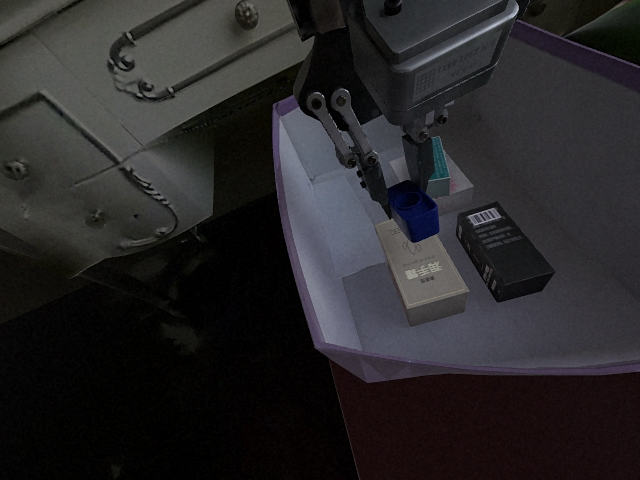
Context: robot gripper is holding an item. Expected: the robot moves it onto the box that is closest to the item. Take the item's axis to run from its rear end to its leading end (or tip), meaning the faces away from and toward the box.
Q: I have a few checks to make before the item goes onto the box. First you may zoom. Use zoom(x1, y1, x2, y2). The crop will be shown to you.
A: zoom(350, 190, 530, 370)
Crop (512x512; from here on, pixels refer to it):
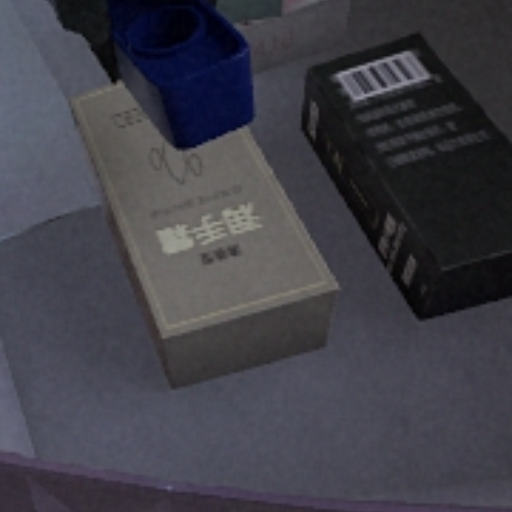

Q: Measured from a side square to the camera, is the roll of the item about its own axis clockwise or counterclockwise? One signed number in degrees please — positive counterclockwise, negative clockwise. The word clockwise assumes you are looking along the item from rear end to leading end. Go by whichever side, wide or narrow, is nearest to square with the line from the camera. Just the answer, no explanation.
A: +17

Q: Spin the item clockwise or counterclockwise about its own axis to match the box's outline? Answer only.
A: Clockwise

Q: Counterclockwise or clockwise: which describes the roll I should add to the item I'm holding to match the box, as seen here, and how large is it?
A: Clockwise, 6°.

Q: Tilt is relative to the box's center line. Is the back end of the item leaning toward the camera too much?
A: No

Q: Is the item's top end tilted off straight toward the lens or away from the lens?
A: Away from the lens, 11 degrees.

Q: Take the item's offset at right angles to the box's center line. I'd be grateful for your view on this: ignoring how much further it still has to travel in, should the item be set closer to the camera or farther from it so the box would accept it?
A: closer

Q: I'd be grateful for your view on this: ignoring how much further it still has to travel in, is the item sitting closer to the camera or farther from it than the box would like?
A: farther

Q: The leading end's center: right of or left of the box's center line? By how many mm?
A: 1 mm right

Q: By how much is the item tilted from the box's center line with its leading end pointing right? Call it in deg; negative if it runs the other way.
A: +6

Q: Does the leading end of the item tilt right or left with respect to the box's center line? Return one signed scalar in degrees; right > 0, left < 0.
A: +6
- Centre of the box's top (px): (184, 178)
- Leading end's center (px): (180, 93)
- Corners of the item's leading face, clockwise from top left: (110, 69), (182, 36), (263, 122), (177, 159)
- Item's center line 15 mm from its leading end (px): (170, 52)
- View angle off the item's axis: 49°
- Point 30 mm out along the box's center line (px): (179, 122)
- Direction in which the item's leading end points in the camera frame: [0.39, 0.70, 0.60]
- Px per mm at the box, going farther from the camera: 2.7
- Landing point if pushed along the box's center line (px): (186, 167)
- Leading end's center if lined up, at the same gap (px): (177, 105)
